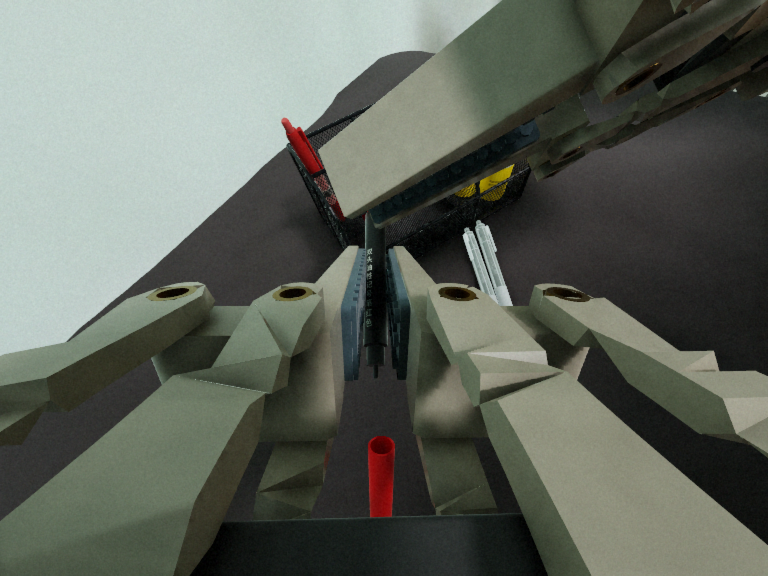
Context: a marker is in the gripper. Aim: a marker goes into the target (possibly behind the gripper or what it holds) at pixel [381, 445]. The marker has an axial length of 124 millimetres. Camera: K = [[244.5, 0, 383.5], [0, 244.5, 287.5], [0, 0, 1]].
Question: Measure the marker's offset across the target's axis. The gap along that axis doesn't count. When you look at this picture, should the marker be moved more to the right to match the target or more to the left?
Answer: right

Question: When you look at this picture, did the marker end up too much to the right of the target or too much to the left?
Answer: left

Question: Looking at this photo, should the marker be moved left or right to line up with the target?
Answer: It should be moved right.

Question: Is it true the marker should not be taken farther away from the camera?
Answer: Yes

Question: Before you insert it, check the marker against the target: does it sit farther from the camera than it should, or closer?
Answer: Farther

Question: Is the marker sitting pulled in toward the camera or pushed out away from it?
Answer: Pushed out away from the camera, 2 mm.

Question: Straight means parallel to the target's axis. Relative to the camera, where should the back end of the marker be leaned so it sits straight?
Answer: Toward the camera

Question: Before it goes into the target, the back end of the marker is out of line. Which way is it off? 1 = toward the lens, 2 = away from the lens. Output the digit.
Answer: 2
